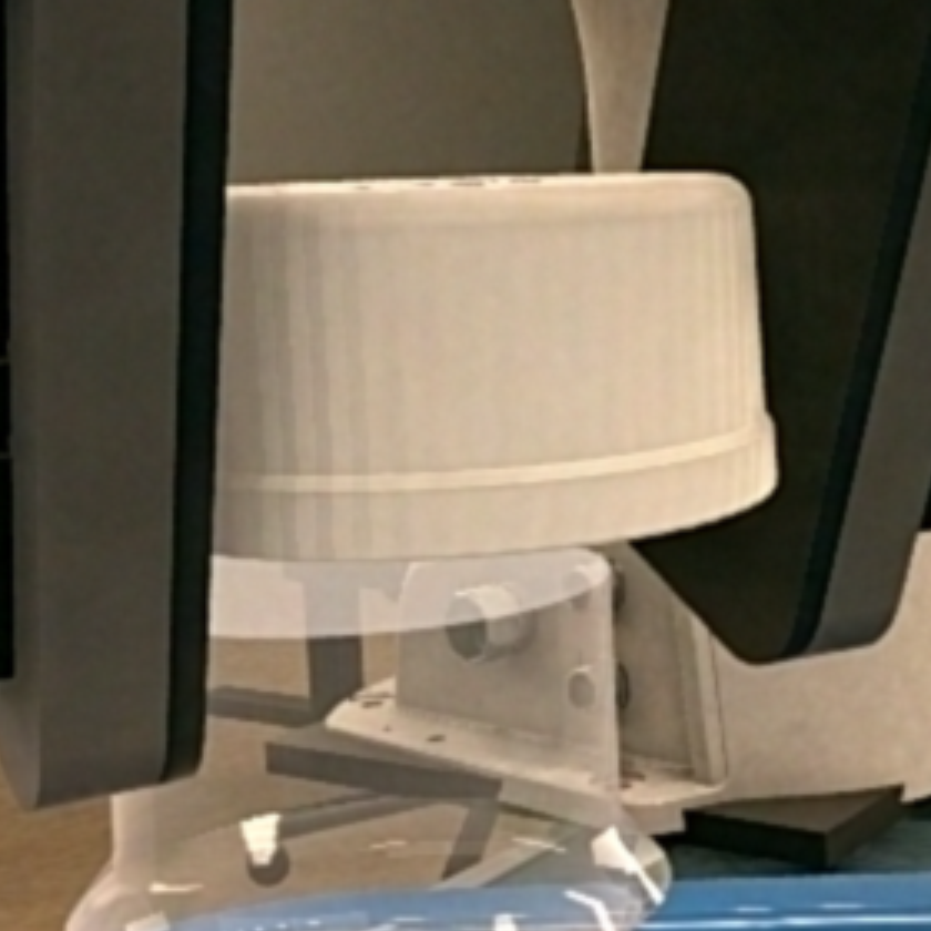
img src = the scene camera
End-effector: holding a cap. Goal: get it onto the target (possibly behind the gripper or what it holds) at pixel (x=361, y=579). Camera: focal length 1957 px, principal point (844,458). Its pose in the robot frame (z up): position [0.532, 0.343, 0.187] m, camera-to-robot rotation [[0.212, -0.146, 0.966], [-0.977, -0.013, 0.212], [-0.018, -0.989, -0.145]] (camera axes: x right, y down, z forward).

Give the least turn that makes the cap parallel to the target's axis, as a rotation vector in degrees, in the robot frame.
[0, 1, 0]
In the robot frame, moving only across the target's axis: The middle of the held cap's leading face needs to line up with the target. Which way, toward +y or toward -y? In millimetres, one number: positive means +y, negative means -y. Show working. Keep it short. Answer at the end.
Move to the right ≈ -5.0 mm, along [0.42, -0.91, 0.00]
Move further from the camera ≈ 4.2 mm, along [0.91, 0.42, 0.00]
y: -5.0 × -0.91 + 4.2 × 0.42 = 6.3 mm
=> 6.3
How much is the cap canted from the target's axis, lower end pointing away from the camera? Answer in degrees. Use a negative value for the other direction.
1
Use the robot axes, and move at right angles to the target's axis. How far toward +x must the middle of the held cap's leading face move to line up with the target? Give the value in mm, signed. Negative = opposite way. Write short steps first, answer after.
Move to the right ≈ -5.0 mm, along [0.42, -0.91, 0.00]
Move further from the camera ≈ 4.2 mm, along [0.91, 0.42, 0.00]
x: -5.0 × 0.42 + 4.2 × 0.91 = 1.7 mm
=> 1.7
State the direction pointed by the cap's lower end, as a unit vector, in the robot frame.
[0.02, -0.01, -1.00]
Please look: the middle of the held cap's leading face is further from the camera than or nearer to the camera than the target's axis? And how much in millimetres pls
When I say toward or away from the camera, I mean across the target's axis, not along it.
4.2 mm nearer
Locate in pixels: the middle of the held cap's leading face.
(461,496)
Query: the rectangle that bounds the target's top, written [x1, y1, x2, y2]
[98, 533, 608, 636]
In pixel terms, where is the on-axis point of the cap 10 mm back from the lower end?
(448,289)
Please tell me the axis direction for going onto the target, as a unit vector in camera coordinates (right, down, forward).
[0.02, 0.99, 0.14]
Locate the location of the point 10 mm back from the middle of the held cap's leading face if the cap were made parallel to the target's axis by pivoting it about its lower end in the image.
(451,289)
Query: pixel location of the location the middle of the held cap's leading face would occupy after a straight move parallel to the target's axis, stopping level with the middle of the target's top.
(465,589)
